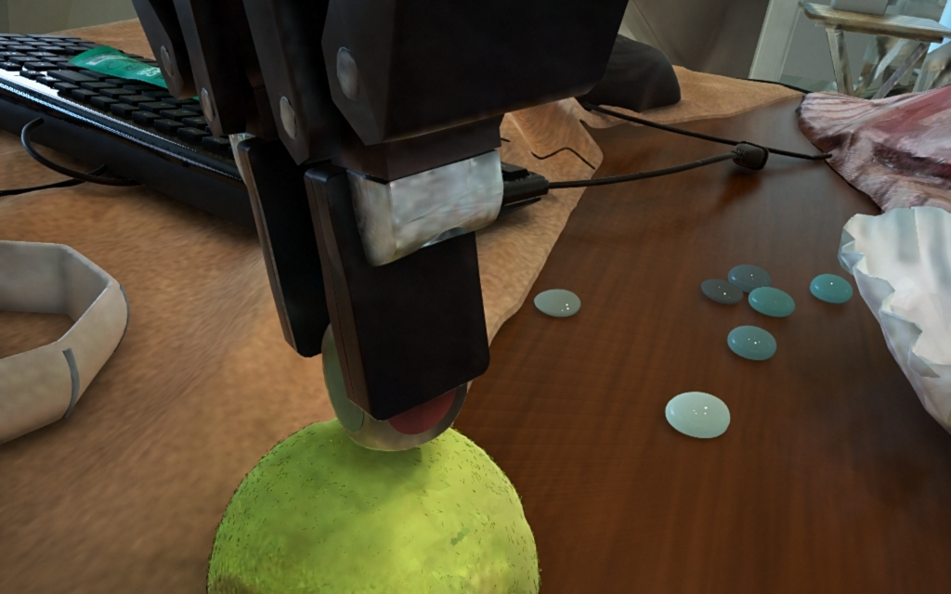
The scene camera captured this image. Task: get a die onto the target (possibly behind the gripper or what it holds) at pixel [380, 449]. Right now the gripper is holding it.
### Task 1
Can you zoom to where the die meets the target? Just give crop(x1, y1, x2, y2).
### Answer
crop(250, 300, 470, 520)
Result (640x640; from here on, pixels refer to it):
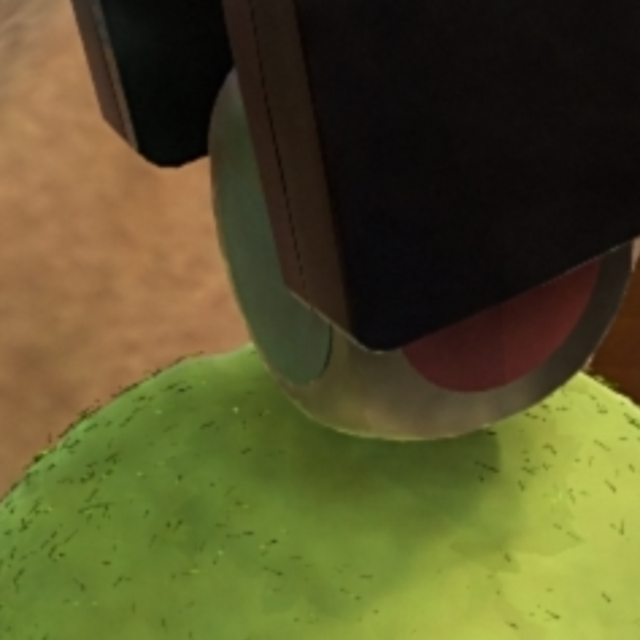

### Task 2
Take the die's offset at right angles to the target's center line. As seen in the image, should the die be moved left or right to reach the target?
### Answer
Left

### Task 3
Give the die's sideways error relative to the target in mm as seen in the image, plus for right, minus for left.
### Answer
+2.3 mm

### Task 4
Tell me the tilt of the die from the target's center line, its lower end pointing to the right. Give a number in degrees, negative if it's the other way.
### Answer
7

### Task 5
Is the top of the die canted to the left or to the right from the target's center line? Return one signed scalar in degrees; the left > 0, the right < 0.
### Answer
7

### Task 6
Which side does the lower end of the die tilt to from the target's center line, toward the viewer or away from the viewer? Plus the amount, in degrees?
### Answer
8 degrees toward

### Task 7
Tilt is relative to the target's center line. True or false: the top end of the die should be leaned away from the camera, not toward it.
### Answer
False

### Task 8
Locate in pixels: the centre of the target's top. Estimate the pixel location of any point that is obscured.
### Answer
(379, 435)

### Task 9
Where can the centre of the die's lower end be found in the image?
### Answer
(421, 350)

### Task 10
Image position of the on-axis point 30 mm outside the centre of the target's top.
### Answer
(398, 11)

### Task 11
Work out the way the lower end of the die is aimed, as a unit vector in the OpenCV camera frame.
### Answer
[0.04, 0.93, 0.37]

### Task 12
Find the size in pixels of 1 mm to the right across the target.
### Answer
16.5

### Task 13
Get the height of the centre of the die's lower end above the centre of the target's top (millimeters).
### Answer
6.5

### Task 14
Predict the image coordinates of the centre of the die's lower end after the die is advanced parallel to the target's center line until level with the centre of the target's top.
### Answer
(417, 434)

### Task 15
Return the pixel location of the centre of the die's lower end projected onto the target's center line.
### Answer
(383, 351)

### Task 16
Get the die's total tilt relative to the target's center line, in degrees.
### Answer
11
